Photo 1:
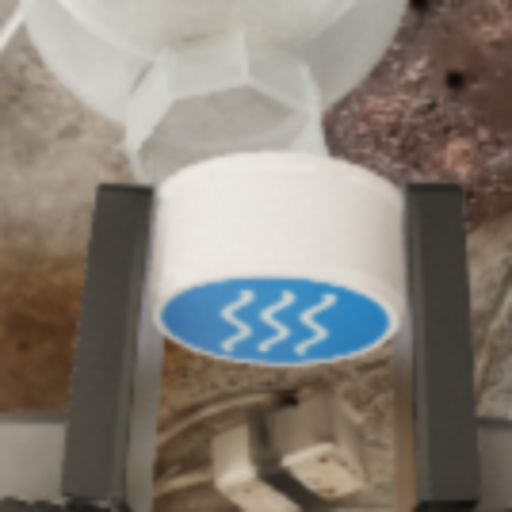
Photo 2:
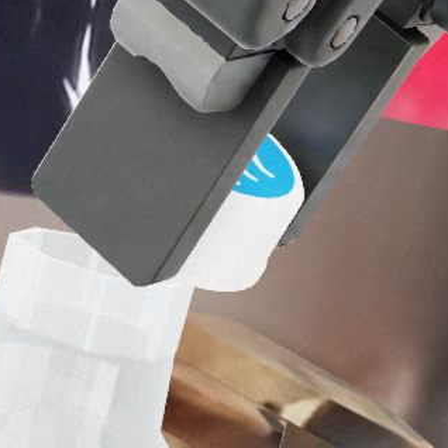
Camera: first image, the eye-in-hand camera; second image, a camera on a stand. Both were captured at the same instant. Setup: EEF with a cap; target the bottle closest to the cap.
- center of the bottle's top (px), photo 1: (229, 160)
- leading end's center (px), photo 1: (279, 219)
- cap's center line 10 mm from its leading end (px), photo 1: (277, 293)
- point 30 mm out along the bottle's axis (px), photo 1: (247, 340)
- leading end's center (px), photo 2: (161, 217)
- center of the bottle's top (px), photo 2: (102, 257)
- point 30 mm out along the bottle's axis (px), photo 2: (160, 46)
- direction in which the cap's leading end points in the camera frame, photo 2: [-0.48, 0.79, 0.39]
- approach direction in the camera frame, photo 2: [-0.26, 0.95, 0.14]
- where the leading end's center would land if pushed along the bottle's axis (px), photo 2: (148, 265)
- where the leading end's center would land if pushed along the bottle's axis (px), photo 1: (274, 183)
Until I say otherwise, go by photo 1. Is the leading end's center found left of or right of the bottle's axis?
right
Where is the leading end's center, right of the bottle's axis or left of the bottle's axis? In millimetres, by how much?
5.3 mm right
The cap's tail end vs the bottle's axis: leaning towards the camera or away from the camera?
away
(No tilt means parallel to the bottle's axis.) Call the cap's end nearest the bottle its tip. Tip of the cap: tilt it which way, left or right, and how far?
8° to the left
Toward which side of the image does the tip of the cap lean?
Right
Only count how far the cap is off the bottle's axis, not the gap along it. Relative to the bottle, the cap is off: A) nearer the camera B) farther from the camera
B
